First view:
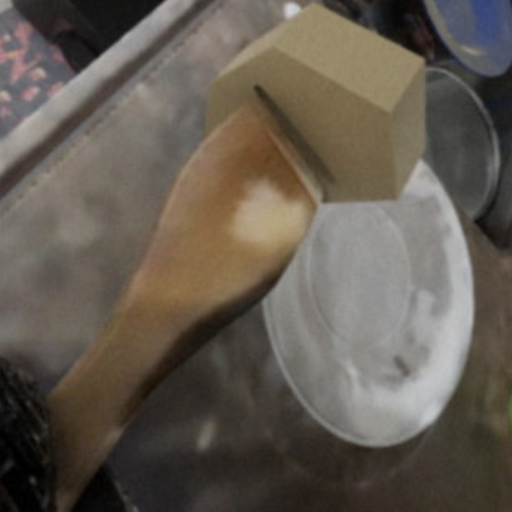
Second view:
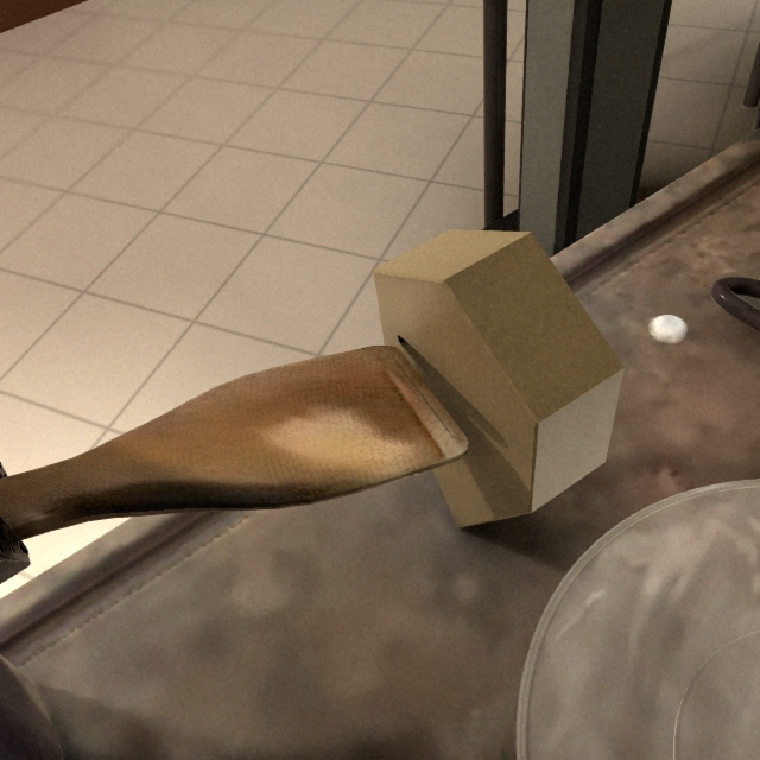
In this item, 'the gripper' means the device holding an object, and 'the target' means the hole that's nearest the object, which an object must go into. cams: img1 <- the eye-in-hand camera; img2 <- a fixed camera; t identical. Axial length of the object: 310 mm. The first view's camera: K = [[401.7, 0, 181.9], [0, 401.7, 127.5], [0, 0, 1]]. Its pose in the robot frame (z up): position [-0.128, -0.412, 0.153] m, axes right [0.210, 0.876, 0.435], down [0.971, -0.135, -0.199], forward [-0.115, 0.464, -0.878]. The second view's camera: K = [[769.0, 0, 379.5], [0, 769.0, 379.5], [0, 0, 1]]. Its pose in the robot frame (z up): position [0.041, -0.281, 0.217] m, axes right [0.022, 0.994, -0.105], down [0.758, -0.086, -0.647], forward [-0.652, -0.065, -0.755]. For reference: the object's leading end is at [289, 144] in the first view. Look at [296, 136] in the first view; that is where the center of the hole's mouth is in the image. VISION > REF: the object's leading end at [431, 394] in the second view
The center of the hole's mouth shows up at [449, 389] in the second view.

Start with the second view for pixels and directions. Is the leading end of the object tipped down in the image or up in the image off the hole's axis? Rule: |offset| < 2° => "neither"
Down

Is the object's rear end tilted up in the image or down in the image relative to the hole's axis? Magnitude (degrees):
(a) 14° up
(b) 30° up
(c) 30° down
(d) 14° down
a

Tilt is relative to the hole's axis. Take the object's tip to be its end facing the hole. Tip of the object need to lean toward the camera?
Yes

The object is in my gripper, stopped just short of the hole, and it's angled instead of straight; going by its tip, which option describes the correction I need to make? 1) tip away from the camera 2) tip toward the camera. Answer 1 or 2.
2
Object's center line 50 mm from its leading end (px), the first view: [241, 209]
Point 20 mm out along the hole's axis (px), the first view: [274, 164]
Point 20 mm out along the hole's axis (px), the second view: [403, 416]
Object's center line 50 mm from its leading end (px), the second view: [300, 430]
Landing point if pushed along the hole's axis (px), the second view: [447, 384]
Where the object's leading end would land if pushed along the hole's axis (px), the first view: [296, 134]
